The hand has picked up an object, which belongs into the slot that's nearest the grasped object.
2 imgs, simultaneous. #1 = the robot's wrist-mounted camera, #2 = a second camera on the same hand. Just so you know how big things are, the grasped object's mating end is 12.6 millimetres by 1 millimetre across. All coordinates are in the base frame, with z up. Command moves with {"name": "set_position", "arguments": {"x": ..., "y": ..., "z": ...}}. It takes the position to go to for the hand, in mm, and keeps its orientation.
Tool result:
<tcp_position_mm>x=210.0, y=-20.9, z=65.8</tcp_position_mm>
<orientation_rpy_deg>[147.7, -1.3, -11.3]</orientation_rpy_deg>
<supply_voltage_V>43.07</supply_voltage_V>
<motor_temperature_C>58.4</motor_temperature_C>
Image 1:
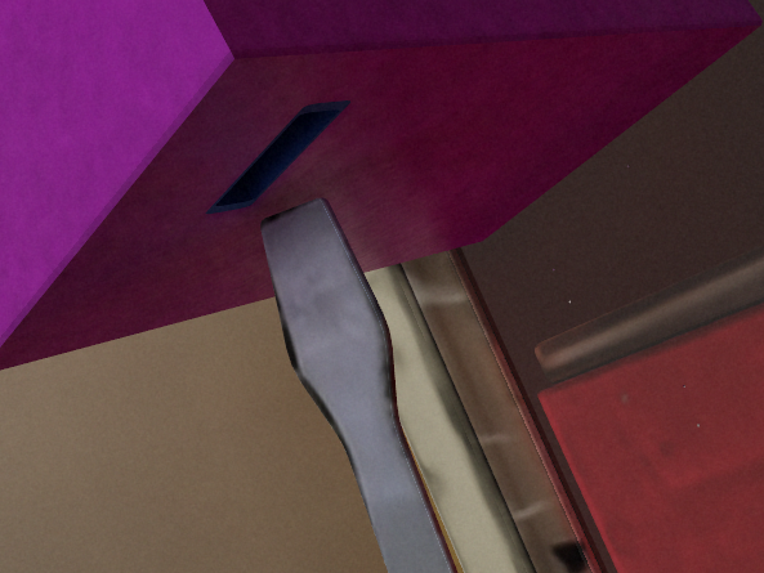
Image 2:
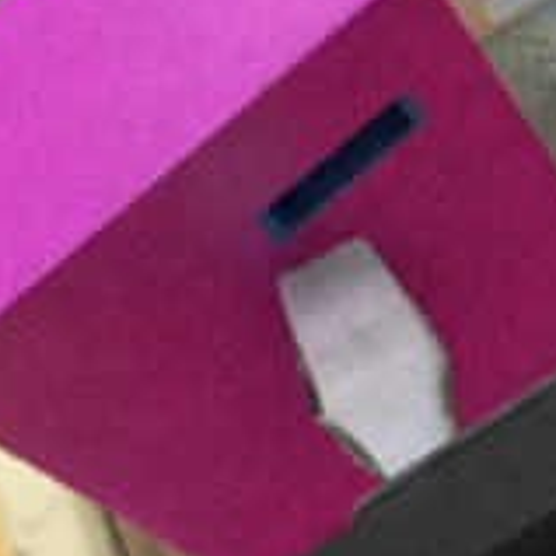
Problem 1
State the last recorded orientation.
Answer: [147.7, -1.3, -11.3]
